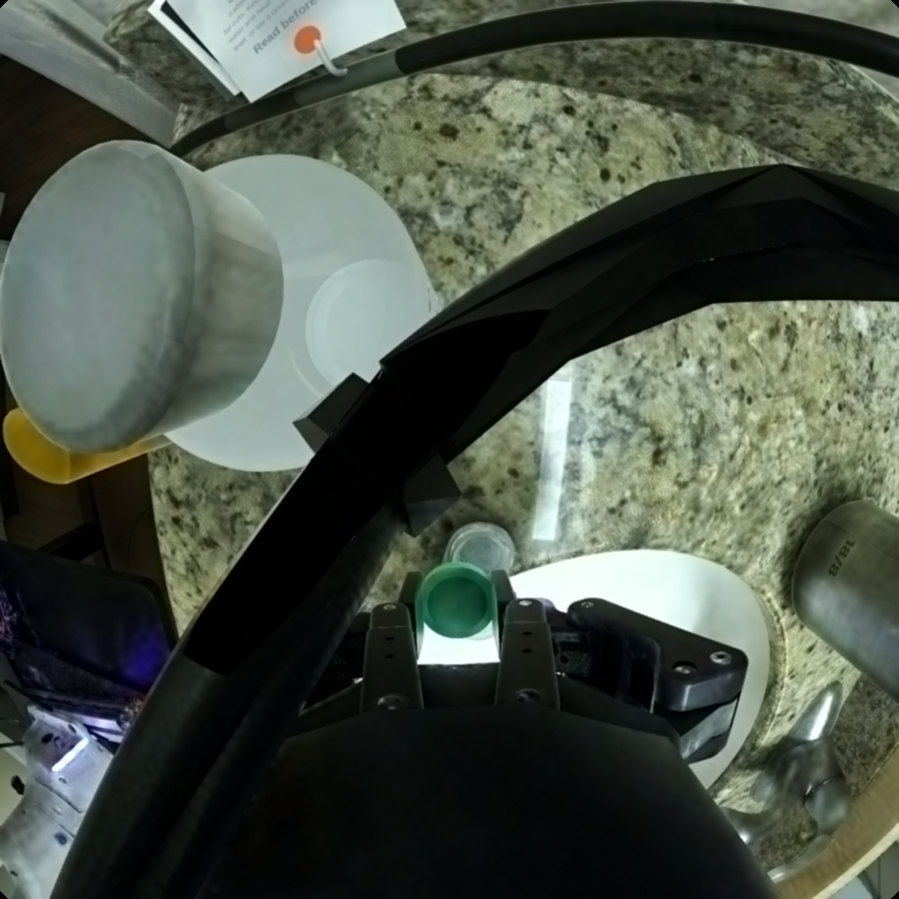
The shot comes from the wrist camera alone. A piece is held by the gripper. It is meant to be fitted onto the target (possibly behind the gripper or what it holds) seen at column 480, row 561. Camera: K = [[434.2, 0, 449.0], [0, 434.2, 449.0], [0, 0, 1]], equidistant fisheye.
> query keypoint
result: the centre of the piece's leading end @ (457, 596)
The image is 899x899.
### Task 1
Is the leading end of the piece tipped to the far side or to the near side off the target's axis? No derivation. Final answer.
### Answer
Far side
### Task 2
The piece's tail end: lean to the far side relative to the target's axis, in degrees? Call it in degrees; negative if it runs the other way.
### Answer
-11
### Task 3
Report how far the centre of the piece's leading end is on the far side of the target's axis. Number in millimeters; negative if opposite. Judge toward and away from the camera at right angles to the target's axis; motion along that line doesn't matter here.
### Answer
8
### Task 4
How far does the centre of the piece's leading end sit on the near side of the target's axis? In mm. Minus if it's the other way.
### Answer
-8
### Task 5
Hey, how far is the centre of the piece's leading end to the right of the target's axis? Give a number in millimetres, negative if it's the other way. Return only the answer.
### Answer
-11
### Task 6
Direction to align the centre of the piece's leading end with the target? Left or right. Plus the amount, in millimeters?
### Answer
Right, 11 mm
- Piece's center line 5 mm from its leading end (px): (457, 601)
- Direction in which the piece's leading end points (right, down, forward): [0.01, -0.02, 1.00]
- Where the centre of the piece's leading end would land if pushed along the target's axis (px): (457, 578)
